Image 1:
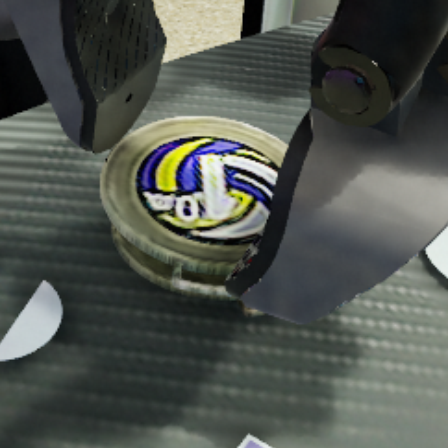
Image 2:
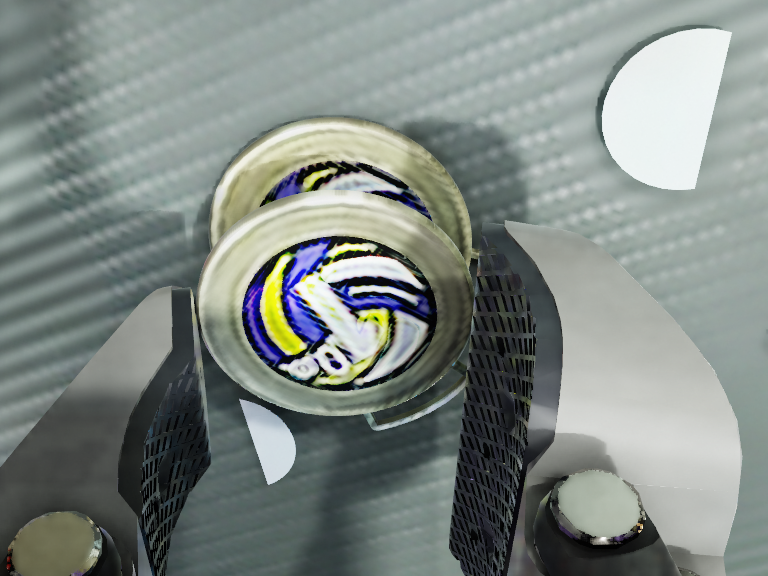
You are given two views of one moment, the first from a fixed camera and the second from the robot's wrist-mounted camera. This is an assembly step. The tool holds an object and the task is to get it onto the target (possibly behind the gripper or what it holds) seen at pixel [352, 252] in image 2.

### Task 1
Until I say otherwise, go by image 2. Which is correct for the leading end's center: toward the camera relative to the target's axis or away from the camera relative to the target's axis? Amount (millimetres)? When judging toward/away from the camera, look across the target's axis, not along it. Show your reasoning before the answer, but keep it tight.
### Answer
Image 2: leading end at [345, 317], target at [352, 252]
Image 1: leading end at [214, 200], target at [223, 226]
Let g be the gap along the axis, d the offset away from image 2's camera, and s the offset to the right in image 2
s ≈ 0.9 mm
In image 2 it looks 9.4 mm out along the axis: 0.51 g + 0.86 d - 0.01 s = 9.4
In image 1 it looks 4.4 mm out along the axis: 0.78 g - 0.53 d - 0.34 s = 4.4
Solving: g = 9.6 mm, d = 5.2 mm
=> away, 5.2 mm

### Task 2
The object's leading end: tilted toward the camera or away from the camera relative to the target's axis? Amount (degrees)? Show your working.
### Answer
If it were straight, the object would be seen about 34° from end-on
It's seen about 38° from end-on
Its rear end leans 38 - 34 = 4° away from the camera, so its leading end points toward the camera
=> toward, 4°

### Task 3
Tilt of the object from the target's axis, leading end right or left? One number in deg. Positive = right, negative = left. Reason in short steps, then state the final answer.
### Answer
Leading end at [345, 317]
10 mm back along its center line: [345, 363]
If it were straight, that would be at [338, 358]
The difference has a component of 8.1 px right
At about 7.4 px/mm, that's 8.1 / 7.4 = 1.1 mm
Its rear end leans asin(1.1 / 10) = 6° that way, so its leading end points left
=> -6

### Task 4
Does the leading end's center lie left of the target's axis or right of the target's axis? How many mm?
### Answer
right, 0.9 mm
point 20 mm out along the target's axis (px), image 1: [233, 136]
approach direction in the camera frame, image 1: [0.04, 0.65, 0.76]
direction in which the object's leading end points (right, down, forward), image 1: [0.00, 0.56, 0.83]
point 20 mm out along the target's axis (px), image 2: [337, 327]
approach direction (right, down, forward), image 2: [0.07, -0.53, 0.85]
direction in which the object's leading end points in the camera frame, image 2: [-0.03, -0.59, 0.81]
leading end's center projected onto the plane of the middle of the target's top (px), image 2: [352, 282]
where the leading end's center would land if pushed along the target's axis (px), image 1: [209, 241]
